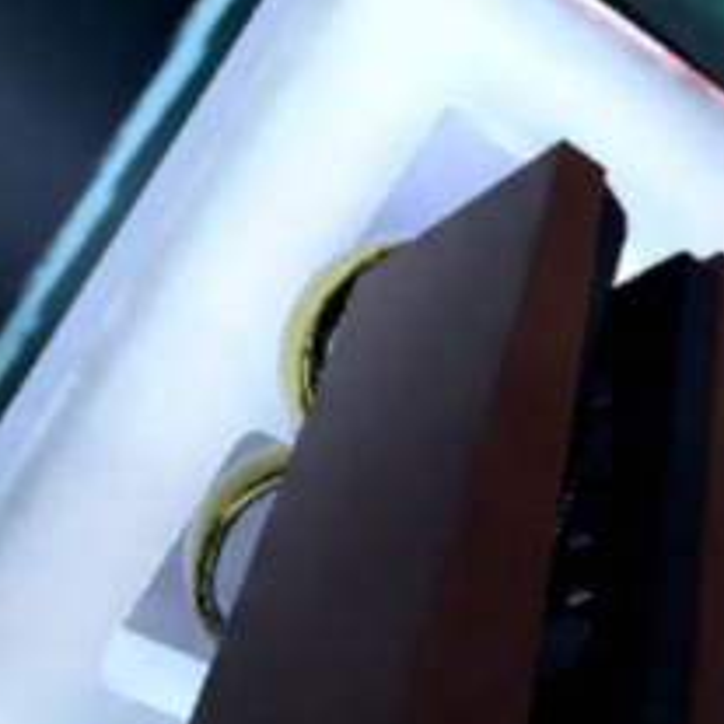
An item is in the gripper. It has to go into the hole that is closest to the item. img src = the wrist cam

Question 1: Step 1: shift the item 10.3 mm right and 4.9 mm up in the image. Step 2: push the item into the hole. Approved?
No. Tilt the item's back end 8° left and 6° down in the image, pivoting on its leading end. Then make that move, and guide it straight in.
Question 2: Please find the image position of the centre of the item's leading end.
(397, 359)
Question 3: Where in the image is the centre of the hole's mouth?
(488, 289)
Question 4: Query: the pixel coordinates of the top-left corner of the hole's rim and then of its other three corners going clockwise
(449, 94), (666, 237), (524, 470), (295, 345)
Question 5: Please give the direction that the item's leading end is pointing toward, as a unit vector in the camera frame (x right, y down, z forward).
[-0.46, -0.06, 0.89]
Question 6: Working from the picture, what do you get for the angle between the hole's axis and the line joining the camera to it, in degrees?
23
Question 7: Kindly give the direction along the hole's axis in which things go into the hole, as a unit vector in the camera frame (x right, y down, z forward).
[-0.34, -0.18, 0.92]
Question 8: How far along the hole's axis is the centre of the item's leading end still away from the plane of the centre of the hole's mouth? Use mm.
3.9 mm
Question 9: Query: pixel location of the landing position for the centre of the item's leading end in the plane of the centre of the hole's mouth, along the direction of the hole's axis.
(385, 348)
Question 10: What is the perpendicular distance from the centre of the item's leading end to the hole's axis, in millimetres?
11.4
